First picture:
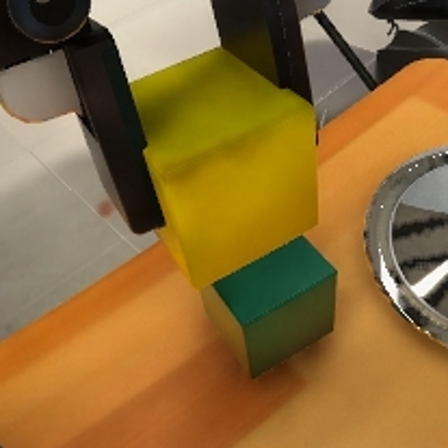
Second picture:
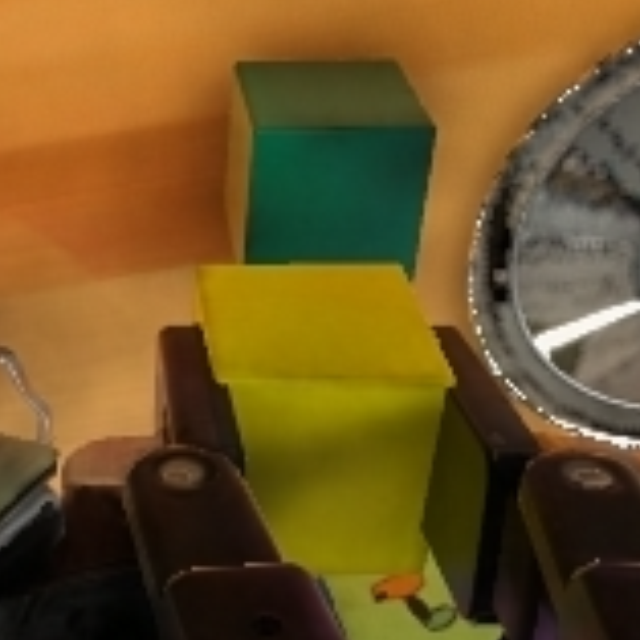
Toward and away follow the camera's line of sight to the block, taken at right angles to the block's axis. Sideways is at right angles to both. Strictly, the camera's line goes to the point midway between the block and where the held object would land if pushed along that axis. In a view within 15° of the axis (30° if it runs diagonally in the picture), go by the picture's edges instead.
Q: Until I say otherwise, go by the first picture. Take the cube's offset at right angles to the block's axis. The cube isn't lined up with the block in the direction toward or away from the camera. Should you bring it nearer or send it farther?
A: Farther
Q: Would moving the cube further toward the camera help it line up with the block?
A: No
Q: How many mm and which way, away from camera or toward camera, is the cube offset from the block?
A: 11 mm toward the camera.
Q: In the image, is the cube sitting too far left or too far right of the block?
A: Left
